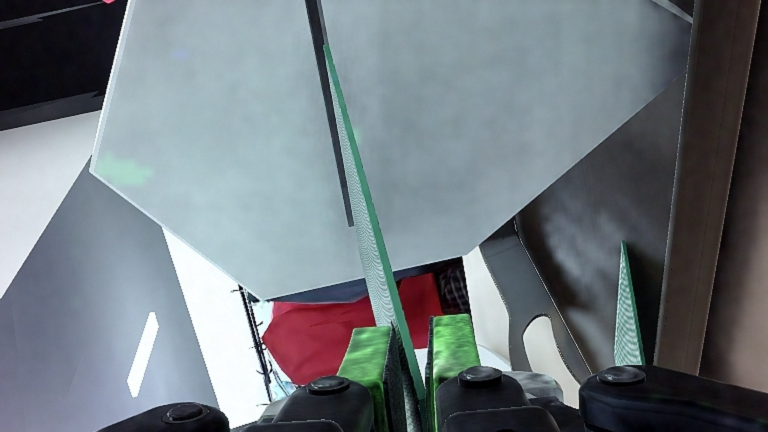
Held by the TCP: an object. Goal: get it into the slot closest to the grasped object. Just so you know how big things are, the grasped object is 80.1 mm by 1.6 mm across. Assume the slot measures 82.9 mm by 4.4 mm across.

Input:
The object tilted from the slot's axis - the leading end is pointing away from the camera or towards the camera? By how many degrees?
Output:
3.7 degrees towards
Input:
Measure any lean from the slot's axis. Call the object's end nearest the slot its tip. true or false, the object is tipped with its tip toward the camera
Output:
true
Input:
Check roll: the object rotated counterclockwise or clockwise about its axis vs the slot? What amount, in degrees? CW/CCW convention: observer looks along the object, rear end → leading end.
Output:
0.4 degrees clockwise
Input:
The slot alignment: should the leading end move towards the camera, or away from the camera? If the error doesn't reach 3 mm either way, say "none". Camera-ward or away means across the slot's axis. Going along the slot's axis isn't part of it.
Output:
towards
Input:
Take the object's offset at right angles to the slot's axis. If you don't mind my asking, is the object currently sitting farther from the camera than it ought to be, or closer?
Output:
farther
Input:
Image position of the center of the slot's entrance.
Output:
[335, 121]
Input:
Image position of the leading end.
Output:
[345, 160]
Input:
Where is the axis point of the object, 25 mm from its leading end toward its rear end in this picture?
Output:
[358, 211]
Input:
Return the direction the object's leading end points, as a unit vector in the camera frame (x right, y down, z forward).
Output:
[-0.18, -0.63, 0.75]
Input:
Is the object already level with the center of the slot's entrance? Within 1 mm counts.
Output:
no
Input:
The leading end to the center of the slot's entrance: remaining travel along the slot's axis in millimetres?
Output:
8.9 mm
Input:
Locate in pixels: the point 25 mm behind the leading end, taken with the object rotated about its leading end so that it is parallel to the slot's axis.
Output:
[358, 206]
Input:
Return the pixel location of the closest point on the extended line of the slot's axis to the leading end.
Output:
[339, 136]
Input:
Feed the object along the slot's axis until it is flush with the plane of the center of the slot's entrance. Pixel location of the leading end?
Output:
[341, 145]
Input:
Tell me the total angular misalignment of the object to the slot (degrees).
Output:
3.8
